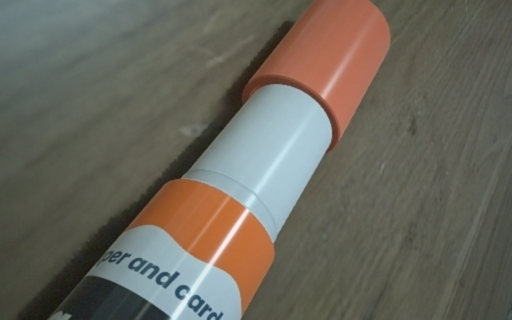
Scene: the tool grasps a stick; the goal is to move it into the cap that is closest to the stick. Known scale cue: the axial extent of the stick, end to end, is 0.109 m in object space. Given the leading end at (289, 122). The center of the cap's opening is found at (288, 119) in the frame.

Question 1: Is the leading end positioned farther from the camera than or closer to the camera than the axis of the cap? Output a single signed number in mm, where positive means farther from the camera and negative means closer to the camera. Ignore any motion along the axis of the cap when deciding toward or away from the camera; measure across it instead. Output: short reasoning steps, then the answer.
Leading end at (289, 122), cap at (288, 119)
Gap along the axis ≈ 1.9 mm
Pushed straight in, it lands at (292, 117)
Its miss has a component of 4.5 px closer to the camera
Scale that way ≈ 2.69 px/mm
Offset = 4.5 / 2.69 = 1.7 mm
So: -1.7

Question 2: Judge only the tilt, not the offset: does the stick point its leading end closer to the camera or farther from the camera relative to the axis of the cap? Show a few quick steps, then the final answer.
Leading end at (289, 122)
30 mm back along its center line: (220, 219)
If it were straight, that would be at (219, 228)
The difference has a component of 6.7 px closer to the camera
At about 1.96 px/mm, that's 6.7 / 1.96 = 3.4 mm
Its rear end leans asin(3.4 / 30) = 7° that way, so its leading end points farther from the camera
So: Farther

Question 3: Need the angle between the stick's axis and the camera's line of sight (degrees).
46°
